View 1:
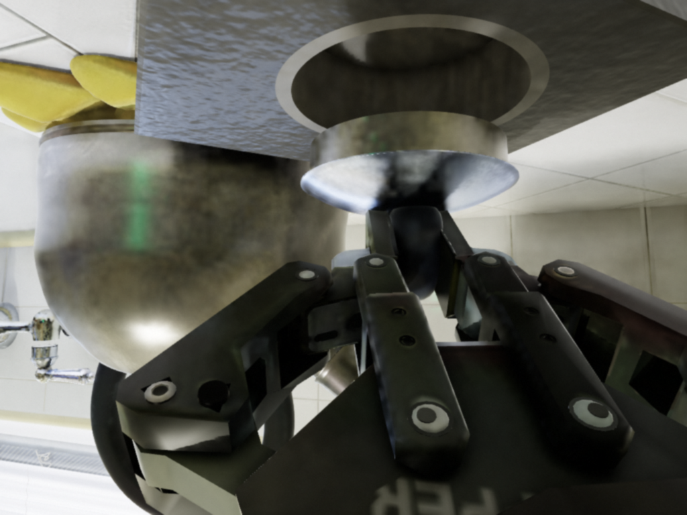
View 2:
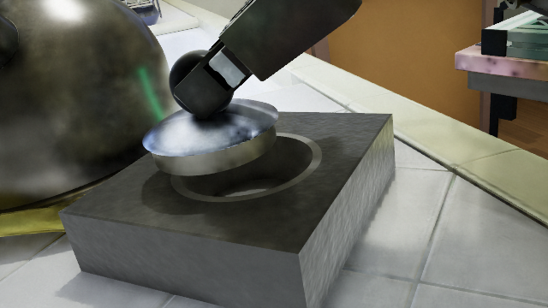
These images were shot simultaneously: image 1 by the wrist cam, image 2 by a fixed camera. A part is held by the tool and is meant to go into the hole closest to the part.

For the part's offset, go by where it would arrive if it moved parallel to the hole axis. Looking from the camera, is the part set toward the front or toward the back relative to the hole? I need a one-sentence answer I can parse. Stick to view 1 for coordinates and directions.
It is set toward the back.

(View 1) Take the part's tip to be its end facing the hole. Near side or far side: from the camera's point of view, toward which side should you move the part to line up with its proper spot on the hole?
Near side
